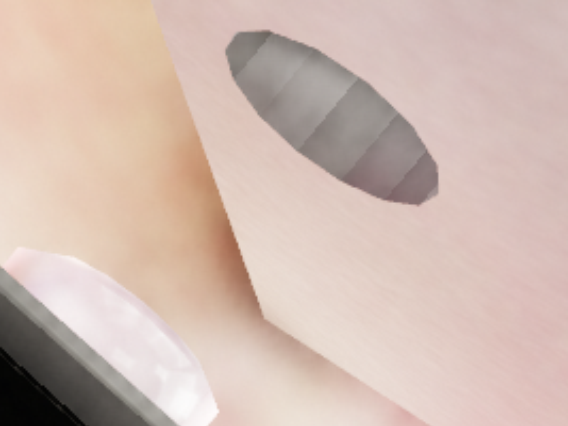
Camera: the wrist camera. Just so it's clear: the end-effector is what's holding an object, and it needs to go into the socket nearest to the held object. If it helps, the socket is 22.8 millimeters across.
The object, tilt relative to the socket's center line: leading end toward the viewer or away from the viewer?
away

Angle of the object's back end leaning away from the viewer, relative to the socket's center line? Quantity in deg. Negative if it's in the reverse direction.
-4

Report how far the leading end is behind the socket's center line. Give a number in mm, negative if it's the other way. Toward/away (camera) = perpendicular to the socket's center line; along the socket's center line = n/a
-12.9

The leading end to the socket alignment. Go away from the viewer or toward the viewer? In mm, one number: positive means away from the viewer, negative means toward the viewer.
12.9
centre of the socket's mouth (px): (329, 120)
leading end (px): (126, 318)
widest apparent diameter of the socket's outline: 258 px
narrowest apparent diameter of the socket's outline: 96 px
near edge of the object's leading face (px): (146, 292)
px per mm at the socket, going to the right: 11.4
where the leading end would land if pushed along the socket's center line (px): (345, 55)
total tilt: 4 degrees
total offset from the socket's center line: 13.1 mm
